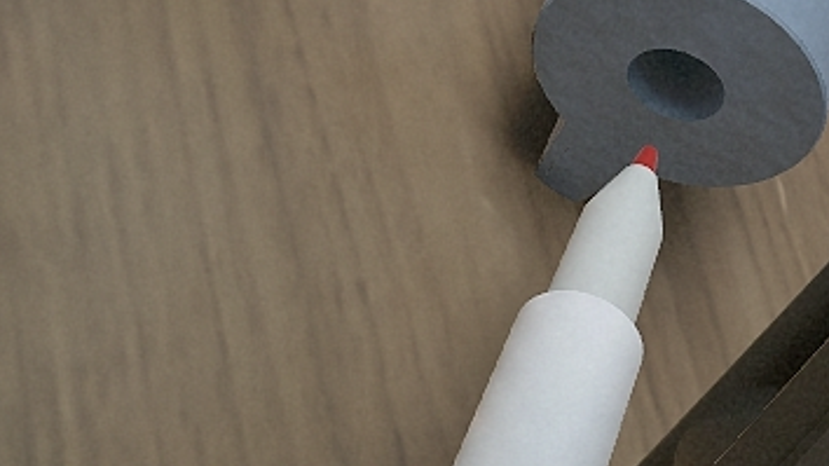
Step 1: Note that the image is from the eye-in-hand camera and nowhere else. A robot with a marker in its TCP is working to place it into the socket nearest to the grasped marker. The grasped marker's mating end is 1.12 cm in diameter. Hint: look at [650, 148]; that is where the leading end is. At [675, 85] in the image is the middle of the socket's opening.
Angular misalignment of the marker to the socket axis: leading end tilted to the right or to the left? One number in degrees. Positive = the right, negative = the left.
0

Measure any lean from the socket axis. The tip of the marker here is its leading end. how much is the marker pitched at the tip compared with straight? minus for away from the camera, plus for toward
-12°

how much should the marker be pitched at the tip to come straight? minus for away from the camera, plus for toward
+12°
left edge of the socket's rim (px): [628, 67]
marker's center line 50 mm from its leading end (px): [553, 408]
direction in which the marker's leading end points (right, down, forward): [0.23, -0.57, 0.79]
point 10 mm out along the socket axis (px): [656, 135]

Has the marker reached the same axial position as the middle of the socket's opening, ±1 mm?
no
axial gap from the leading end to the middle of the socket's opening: 12 mm
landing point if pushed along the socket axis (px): [674, 86]
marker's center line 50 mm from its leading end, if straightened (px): [532, 454]
